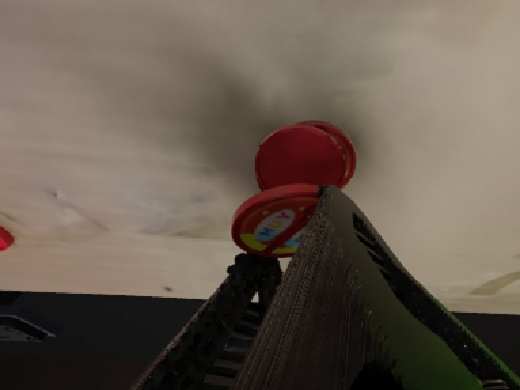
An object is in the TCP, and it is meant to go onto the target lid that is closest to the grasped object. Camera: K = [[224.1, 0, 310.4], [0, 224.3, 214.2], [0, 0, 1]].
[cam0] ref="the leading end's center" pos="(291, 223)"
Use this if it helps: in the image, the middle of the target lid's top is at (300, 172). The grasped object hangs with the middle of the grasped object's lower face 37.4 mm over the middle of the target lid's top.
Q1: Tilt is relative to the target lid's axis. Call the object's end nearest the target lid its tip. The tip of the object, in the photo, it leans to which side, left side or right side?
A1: left

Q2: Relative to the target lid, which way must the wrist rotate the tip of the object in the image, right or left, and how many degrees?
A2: Right, 13 degrees

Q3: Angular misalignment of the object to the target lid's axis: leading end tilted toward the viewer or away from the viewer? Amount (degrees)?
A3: Toward, 9°

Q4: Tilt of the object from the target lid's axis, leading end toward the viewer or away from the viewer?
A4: Toward

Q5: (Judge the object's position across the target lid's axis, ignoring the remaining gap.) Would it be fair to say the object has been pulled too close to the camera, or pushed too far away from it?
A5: pushed

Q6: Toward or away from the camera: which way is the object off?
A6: Away from the camera
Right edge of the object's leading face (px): (345, 218)
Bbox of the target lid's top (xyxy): [255, 127, 345, 206]
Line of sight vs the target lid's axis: 33°
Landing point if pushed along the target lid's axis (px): (296, 175)
